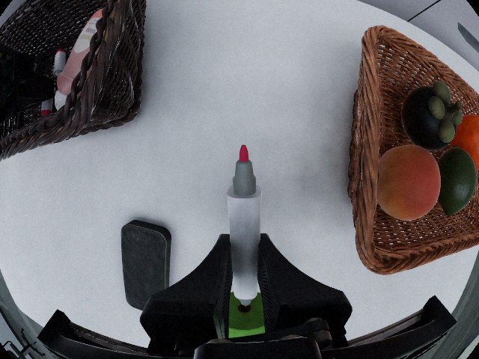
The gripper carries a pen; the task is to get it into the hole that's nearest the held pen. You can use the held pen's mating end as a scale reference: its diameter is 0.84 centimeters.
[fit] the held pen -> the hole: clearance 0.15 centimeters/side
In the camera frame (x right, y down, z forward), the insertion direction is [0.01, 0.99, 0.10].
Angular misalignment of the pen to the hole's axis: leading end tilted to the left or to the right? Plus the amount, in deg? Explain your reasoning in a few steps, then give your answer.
Leading end at [245, 307]
50 mm back along its center line: [245, 265]
If it were straight, that would be at [246, 252]
The difference has a component of 0.7 px to the left
At about 1.56 px/mm, that's 0.7 / 1.56 = 0.4 mm
Its rear end leans asin(0.4 / 50) = 0° that way
Answer: 0°

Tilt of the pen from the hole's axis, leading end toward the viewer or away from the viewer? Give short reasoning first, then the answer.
If it were straight, the pen would be seen about 47° from end-on
It's seen about 31° from end-on
Its rear end leans 47 - 31 = 16° toward the viewer, so its leading end points away from the viewer
Answer: away
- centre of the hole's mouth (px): [244, 308]
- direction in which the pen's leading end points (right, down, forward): [0.02, 0.93, 0.38]
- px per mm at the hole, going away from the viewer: 0.8
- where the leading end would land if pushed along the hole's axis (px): [245, 311]
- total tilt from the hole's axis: 16°
